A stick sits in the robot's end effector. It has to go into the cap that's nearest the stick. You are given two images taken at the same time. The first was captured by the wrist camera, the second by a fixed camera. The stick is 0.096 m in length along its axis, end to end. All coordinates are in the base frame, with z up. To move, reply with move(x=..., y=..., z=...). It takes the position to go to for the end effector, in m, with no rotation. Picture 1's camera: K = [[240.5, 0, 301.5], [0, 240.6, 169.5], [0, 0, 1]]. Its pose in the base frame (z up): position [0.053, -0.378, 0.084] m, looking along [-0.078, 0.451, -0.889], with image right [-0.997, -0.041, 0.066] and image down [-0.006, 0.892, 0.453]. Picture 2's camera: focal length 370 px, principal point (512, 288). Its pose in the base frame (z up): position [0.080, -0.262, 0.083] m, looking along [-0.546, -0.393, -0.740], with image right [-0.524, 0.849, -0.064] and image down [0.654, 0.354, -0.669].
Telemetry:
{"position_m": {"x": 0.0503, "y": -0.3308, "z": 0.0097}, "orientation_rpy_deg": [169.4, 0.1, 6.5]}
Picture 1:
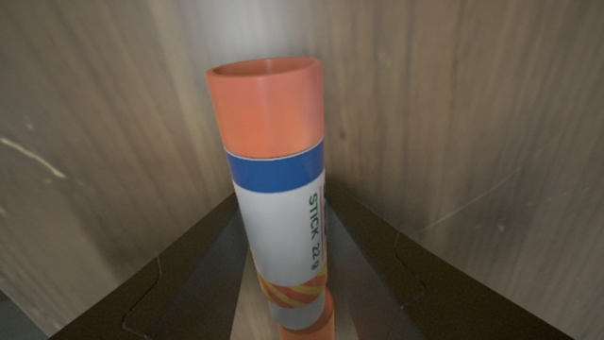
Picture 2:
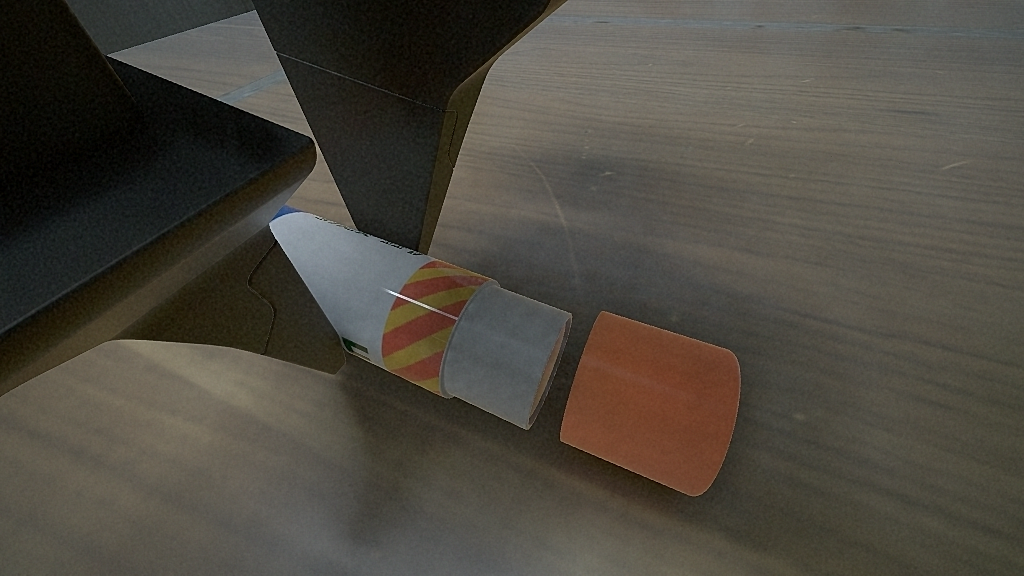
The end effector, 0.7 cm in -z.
move(x=0.0503, y=-0.3308, z=0.0027)
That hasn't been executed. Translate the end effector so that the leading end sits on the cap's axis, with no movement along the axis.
move(x=0.0475, y=-0.3311, z=0.0078)
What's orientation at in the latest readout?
[169.4, 0.1, 6.5]
